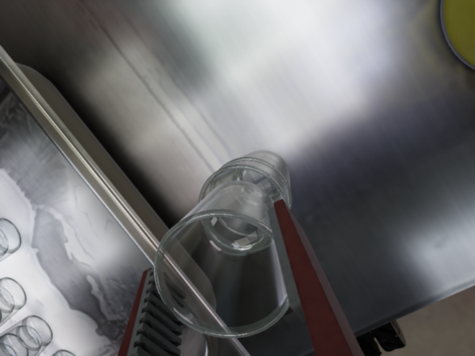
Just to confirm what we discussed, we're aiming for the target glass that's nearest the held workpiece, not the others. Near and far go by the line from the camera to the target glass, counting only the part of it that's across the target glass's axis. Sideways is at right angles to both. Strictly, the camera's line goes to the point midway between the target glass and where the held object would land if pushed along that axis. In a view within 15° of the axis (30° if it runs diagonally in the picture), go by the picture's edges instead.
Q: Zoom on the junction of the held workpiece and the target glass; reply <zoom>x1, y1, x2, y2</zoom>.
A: <zoom>150, 140, 340, 330</zoom>
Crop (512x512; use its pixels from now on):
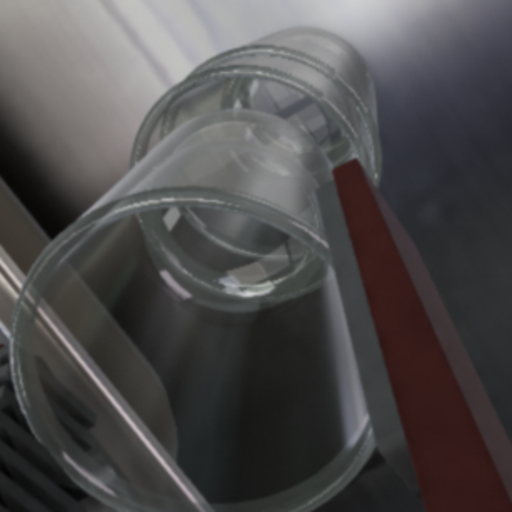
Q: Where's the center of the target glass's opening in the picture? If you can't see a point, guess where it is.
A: [246, 189]
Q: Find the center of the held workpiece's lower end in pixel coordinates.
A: [241, 200]
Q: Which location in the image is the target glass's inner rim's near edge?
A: [304, 94]
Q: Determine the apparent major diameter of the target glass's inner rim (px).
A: 231
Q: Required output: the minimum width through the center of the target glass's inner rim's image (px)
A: 210
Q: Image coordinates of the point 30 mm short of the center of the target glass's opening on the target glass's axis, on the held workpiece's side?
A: [208, 252]
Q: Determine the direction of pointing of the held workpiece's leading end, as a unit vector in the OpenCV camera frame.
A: [0.11, -0.28, 0.95]
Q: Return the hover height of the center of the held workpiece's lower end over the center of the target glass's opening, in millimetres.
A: 4
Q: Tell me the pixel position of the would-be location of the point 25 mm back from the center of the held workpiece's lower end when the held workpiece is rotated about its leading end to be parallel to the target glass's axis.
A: [208, 254]
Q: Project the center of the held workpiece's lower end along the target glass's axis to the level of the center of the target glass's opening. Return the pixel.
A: [246, 193]
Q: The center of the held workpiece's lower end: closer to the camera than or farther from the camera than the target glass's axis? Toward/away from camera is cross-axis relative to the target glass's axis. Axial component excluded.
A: farther
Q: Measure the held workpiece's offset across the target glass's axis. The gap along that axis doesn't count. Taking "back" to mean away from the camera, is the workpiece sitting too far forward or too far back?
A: too far back
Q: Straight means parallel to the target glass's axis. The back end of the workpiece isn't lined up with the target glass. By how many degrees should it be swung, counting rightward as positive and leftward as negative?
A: -6.8°
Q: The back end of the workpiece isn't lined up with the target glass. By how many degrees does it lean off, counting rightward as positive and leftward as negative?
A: +6.8°
